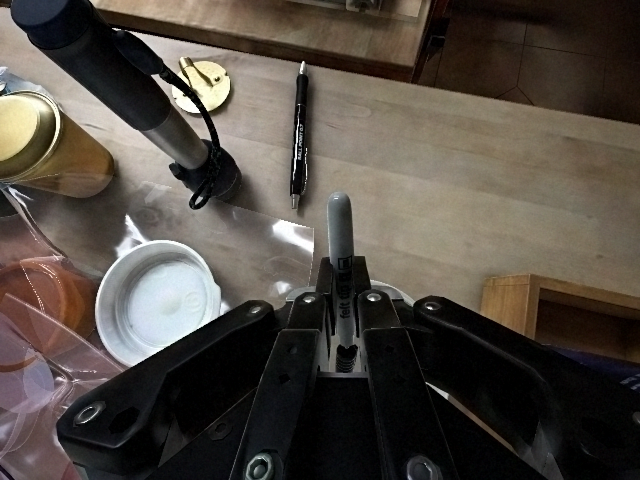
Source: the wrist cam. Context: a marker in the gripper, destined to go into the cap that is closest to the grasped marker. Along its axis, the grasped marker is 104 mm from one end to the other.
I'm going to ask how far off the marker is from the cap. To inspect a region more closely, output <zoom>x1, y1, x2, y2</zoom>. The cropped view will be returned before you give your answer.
<zoom>300, 290, 400, 390</zoom>
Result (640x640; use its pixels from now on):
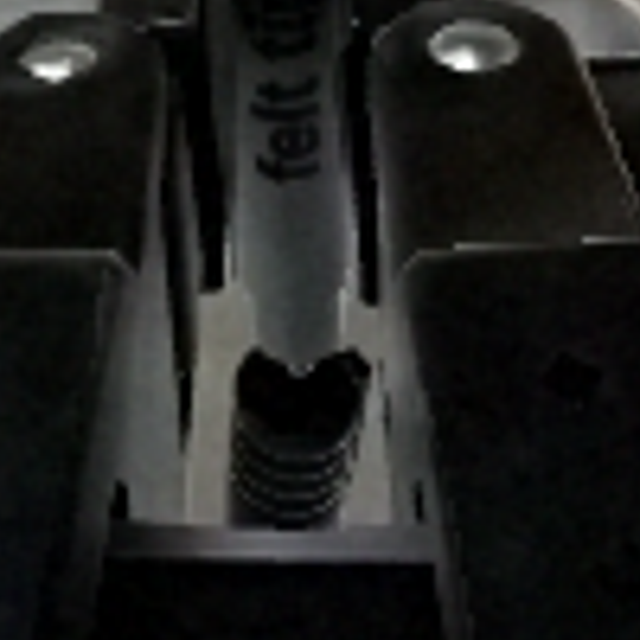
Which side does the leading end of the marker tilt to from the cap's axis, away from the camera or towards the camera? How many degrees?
away, 2.3°
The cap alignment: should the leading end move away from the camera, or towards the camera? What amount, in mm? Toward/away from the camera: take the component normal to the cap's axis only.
0 mm
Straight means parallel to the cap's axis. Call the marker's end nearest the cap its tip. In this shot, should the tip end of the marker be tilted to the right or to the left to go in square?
It should be tilted to the left.
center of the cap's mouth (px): [297, 387]
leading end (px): [300, 368]
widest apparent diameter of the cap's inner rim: 112 px
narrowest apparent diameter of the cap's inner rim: 95 px
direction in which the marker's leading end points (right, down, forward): [0.09, 0.83, 0.56]
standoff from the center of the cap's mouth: 3 mm
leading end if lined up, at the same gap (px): [299, 369]
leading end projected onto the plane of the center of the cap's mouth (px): [298, 386]
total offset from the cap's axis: 0 mm
